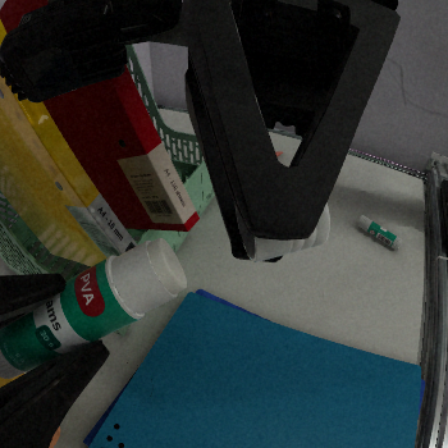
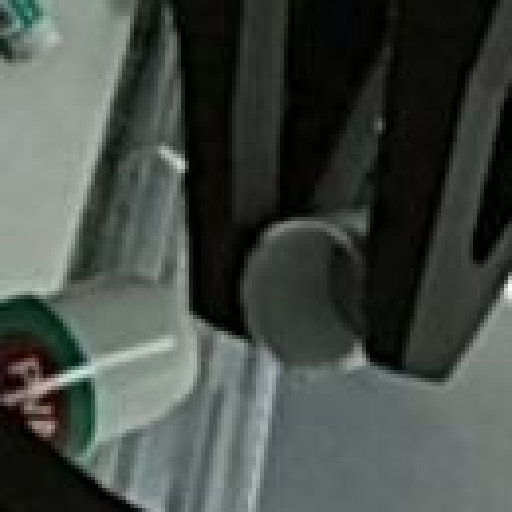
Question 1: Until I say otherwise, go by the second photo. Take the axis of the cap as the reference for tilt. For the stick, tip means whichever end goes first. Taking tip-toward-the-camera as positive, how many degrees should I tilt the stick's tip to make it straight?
-14 degrees

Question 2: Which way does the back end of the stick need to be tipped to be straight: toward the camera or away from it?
The back end needs to be tipped toward the camera.

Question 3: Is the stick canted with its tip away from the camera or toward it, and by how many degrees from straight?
Tip toward the camera, 14°

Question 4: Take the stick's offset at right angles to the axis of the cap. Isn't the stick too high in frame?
No

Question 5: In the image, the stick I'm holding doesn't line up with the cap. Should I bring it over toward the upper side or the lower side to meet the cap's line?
upper

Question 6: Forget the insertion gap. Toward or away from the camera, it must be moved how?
Toward the camera

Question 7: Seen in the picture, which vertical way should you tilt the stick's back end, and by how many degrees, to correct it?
Up, 7°
